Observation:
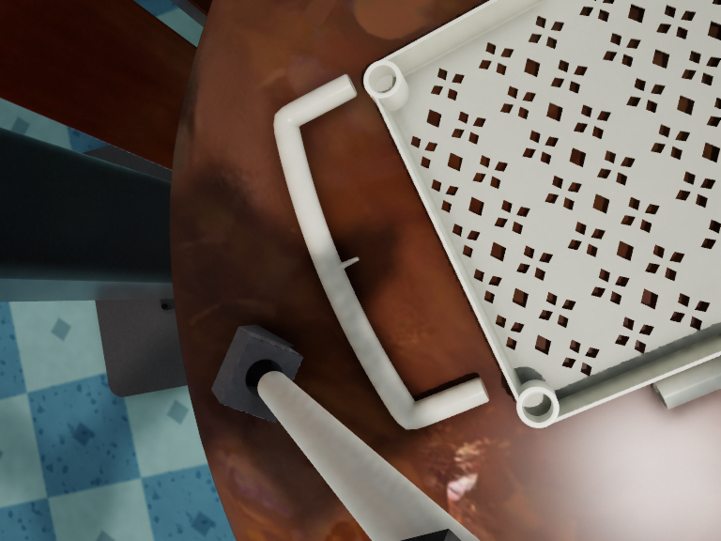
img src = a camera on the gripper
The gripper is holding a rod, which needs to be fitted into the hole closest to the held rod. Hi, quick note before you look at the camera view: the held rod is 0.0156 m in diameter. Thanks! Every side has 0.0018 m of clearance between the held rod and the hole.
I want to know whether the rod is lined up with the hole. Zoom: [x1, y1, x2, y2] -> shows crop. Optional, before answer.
[210, 340, 310, 440]
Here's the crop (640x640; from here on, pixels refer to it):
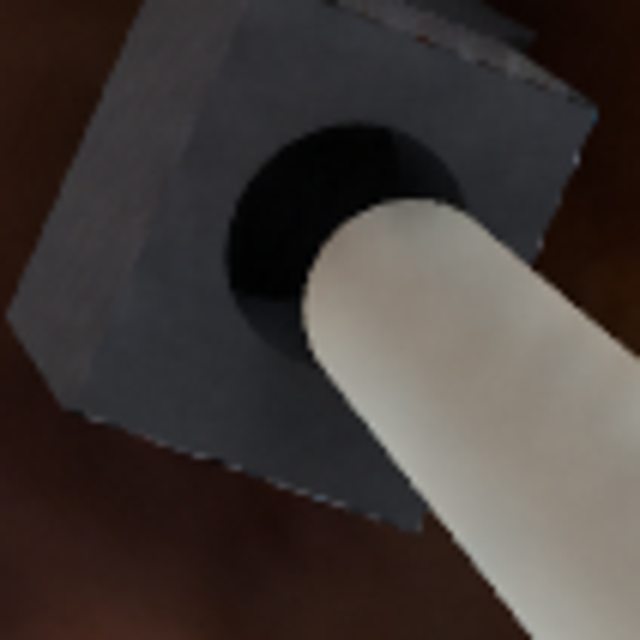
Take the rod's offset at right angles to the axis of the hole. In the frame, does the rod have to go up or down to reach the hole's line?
It has to go up in the frame.
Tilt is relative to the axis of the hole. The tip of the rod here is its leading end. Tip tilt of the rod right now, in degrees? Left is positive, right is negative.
-4°
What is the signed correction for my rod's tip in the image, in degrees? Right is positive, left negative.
-4°
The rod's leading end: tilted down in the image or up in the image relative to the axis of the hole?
down
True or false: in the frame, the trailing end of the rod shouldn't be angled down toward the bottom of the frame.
False
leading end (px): (407, 302)
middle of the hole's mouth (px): (349, 246)
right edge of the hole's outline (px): (471, 236)
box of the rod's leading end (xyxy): [304, 199, 509, 406]
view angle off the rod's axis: 13°
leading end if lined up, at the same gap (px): (378, 274)
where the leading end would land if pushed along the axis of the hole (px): (378, 274)
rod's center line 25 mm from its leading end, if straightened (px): (490, 382)
